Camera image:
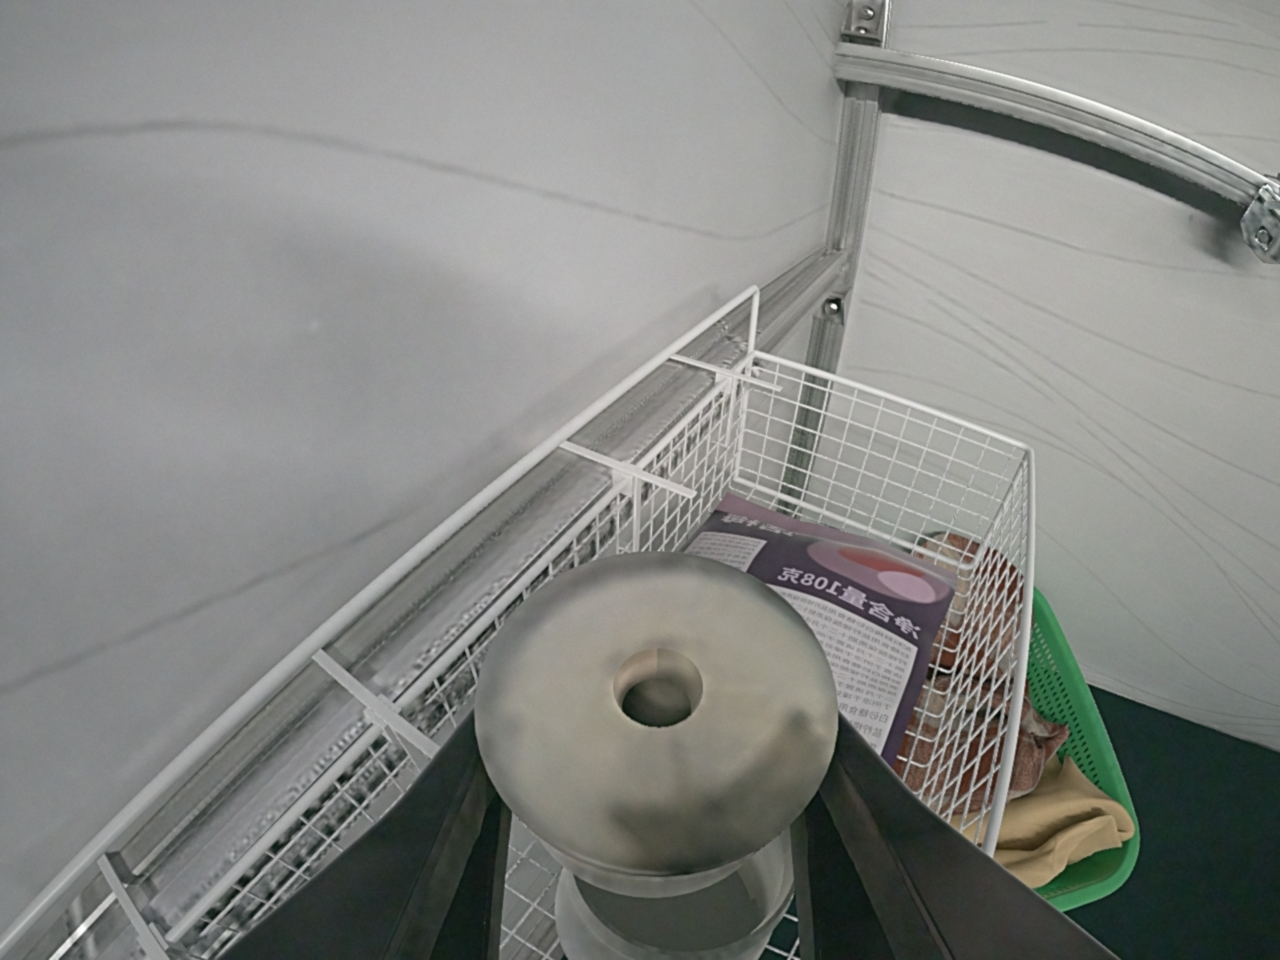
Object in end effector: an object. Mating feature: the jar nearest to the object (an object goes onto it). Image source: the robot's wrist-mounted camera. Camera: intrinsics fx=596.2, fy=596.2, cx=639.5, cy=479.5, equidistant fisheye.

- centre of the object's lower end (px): [652, 767]
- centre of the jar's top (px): [687, 845]
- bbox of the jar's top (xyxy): [569, 744, 803, 956]
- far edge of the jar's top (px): [703, 744]
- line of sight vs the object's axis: 18°
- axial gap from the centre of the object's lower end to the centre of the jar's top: 13 mm
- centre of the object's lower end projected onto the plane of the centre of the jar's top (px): [650, 791]
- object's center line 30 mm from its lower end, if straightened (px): [658, 685]
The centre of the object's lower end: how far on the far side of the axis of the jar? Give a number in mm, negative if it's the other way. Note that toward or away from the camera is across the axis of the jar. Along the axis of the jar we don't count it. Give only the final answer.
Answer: 10
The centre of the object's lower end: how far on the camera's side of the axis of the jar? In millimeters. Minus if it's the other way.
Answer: -10
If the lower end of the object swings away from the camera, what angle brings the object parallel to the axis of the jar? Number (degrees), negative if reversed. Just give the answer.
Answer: -6
